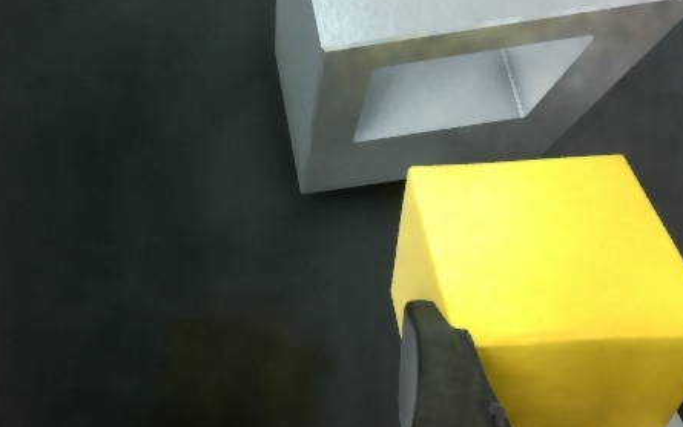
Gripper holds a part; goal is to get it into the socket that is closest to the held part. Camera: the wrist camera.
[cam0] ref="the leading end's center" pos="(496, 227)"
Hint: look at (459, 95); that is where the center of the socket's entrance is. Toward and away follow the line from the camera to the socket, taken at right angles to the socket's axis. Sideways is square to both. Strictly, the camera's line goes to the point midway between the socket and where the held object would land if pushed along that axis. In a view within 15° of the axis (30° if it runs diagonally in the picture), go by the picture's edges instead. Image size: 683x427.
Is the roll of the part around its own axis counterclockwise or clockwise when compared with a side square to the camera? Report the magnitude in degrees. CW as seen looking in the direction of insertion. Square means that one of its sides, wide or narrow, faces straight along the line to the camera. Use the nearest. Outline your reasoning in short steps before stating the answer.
Across its leading end, its midline runs from (397, 232) to (596, 222)
Square to the camera, that would run from (401, 254) to (599, 197)
So it's rolled about 22° clockwise
Answer: clockwise, 22°

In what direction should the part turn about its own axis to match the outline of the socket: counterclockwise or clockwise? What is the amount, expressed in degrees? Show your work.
Across its leading end, its midline runs from (397, 232) to (596, 222)
Matched to the socket, that would run from (397, 234) to (597, 219)
So it's rolled about 2° clockwise
Answer: counterclockwise, 2°

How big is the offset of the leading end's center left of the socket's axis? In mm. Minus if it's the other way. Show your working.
Leading end at (496, 227), socket at (459, 95)
Gap along the axis ≈ 25.8 mm
Pushed straight in, it lands at (460, 94)
Its miss has a component of 1.2 px right
Scale that way ≈ 5.59 px/mm
Offset = 1.2 / 5.59 = 0.2 mm
Answer: -0.2

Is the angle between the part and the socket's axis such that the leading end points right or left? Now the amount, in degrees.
left, 4°

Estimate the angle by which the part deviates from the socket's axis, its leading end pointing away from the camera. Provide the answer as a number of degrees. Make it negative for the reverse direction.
27

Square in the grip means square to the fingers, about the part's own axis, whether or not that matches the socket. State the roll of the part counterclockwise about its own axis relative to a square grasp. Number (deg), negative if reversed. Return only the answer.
1

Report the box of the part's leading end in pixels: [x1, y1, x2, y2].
[388, 151, 625, 290]

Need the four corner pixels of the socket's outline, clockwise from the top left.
(373, 68), (597, 34), (527, 116), (351, 142)

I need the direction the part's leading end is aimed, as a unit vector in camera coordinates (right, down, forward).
[0.00, -0.68, 0.73]

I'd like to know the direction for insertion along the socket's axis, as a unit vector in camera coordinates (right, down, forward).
[-0.13, -0.93, 0.35]

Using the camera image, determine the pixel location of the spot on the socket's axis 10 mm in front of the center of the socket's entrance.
(472, 144)

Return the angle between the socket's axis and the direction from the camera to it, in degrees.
70°

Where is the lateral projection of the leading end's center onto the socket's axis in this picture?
(495, 227)

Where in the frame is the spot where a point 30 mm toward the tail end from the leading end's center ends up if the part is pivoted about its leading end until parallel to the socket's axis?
(544, 404)
